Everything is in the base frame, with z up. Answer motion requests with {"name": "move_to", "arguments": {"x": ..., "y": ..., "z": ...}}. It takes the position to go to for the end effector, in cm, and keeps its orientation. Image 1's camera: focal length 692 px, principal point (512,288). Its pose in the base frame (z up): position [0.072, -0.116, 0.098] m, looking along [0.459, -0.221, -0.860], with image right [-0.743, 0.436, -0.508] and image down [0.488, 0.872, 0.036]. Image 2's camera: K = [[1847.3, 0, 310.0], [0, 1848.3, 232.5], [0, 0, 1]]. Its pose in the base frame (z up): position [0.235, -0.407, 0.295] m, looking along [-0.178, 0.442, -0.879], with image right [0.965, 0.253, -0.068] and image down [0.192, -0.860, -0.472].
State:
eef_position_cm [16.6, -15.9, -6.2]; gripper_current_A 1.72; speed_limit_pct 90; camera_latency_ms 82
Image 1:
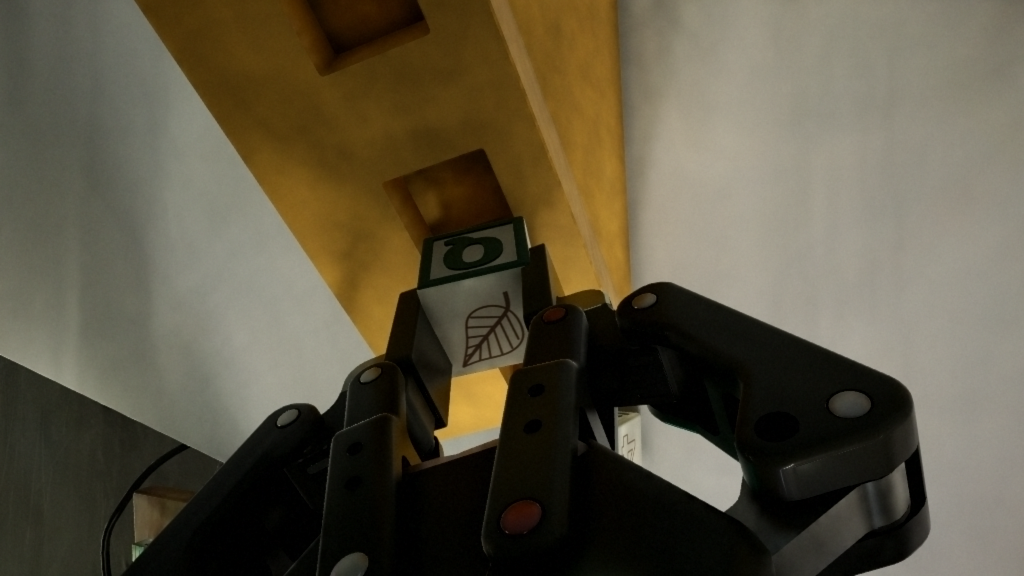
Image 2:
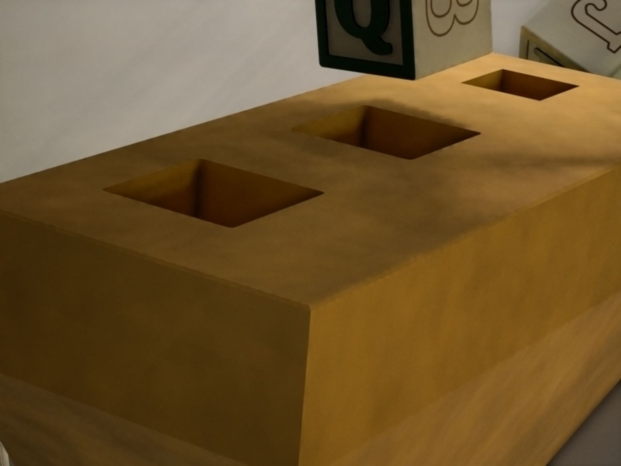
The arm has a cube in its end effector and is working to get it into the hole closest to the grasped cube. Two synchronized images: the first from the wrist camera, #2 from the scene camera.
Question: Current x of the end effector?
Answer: 16.6
